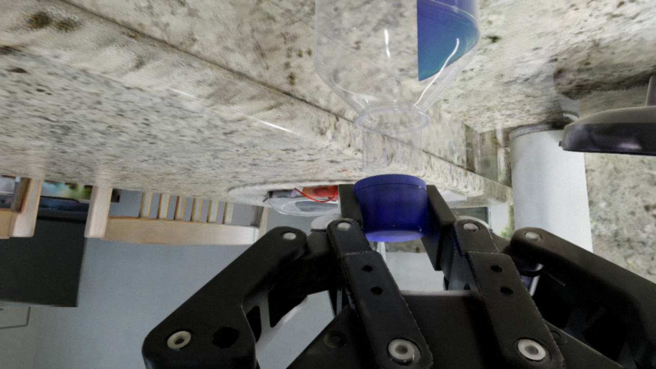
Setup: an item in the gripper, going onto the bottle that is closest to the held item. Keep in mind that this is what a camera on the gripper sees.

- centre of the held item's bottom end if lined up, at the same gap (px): [392, 184]
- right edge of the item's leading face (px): [425, 184]
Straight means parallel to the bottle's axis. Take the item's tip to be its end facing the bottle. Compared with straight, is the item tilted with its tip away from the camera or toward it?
It's tilted with its tip away from the camera.
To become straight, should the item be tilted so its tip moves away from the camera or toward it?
It should be tilted so its tip moves toward the camera.
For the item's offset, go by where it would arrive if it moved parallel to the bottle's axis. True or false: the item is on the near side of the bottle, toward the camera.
False
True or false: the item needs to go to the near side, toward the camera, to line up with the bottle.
True
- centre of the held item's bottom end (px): [388, 186]
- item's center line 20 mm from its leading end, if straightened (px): [388, 232]
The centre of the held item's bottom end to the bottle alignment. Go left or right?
right
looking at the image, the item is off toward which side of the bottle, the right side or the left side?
the left side
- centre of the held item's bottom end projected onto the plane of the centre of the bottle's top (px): [388, 172]
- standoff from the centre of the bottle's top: 6.3 mm
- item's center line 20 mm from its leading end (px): [391, 231]
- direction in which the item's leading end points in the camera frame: [0.00, -0.95, 0.33]
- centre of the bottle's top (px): [392, 169]
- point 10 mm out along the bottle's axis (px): [392, 193]
